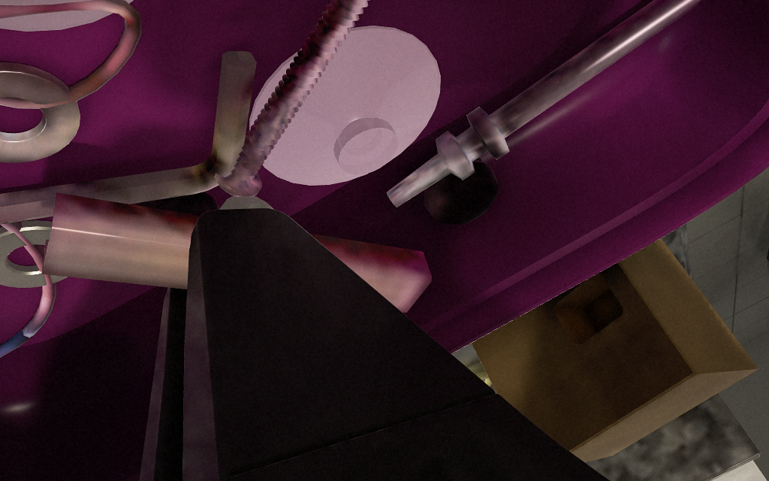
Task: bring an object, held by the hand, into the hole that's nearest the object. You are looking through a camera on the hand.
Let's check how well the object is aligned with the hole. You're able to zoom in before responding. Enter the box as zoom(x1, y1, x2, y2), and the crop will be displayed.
zoom(339, 51, 769, 481)
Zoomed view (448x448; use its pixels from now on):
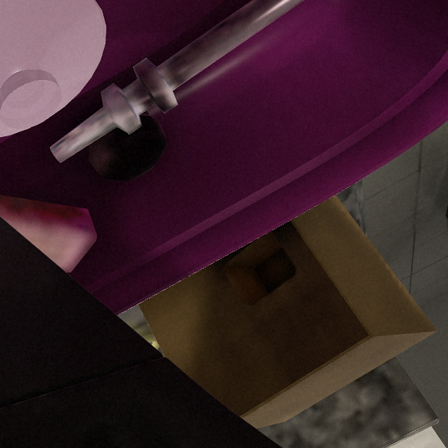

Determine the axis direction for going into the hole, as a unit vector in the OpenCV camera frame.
[0.73, 0.10, 0.68]

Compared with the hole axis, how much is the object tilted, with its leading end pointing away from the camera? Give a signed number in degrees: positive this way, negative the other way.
-14

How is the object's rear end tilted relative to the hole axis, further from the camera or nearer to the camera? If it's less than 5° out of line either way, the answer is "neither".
Further

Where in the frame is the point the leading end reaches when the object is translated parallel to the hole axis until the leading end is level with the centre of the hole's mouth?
(270, 258)

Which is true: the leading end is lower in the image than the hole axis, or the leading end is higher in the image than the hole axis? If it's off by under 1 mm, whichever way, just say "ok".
Higher

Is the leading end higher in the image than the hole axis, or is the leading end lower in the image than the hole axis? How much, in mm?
Higher, 2 mm

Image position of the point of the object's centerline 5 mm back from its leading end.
(46, 237)

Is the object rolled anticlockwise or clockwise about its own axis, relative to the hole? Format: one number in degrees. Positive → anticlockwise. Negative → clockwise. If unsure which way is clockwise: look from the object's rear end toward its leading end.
1

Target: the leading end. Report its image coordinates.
(78, 242)

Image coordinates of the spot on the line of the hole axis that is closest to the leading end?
(64, 258)

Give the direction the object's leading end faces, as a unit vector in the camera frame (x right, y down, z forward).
[0.86, 0.14, 0.49]

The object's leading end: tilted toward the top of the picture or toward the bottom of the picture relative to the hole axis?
Down

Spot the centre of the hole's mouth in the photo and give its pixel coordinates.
(258, 269)

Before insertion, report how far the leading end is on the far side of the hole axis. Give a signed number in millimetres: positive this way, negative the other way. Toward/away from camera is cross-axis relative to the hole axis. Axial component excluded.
-2

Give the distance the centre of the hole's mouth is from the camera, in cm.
13.6 cm
